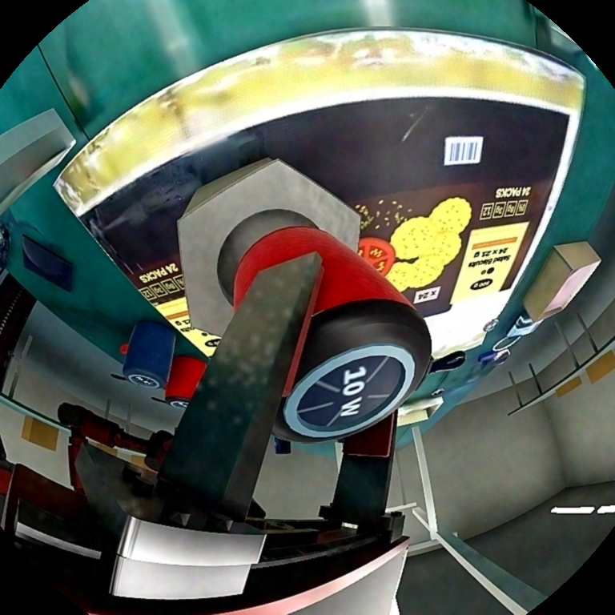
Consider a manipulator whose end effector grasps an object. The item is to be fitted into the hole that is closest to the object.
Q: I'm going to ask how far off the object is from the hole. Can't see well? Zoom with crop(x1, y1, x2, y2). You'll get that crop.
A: crop(140, 100, 490, 450)
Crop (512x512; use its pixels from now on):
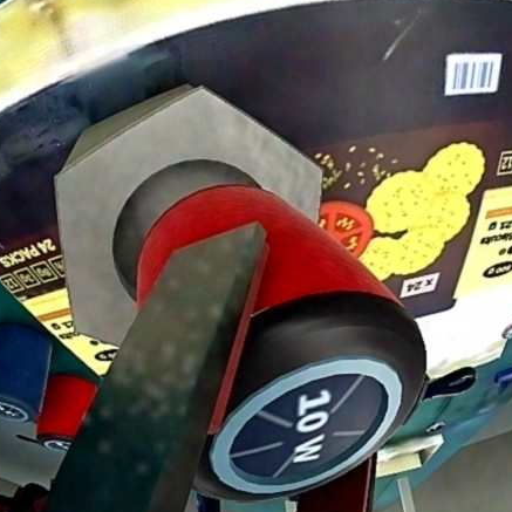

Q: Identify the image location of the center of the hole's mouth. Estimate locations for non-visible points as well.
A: [200, 245]

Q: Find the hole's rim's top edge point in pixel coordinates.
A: [197, 158]

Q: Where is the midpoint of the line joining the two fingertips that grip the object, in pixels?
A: [299, 350]

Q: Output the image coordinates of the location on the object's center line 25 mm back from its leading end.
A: [242, 299]

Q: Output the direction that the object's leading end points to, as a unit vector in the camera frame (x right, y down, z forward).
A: [-0.27, -0.53, 0.80]

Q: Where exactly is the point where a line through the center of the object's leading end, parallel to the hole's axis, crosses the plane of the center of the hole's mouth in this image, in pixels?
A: [214, 255]

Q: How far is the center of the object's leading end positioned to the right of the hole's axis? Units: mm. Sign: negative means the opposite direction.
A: 6.5

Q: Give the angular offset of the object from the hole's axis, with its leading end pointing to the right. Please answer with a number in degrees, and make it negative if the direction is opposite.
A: 4

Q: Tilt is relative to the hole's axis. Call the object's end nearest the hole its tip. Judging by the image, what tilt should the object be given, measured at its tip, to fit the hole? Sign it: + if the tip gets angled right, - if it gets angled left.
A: -4°

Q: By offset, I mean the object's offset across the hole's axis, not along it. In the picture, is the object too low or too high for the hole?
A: It's too low in the picture.

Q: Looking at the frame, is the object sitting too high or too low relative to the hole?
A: Too low

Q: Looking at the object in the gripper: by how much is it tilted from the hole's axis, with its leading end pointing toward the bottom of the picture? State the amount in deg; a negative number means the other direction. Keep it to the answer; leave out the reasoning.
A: -7
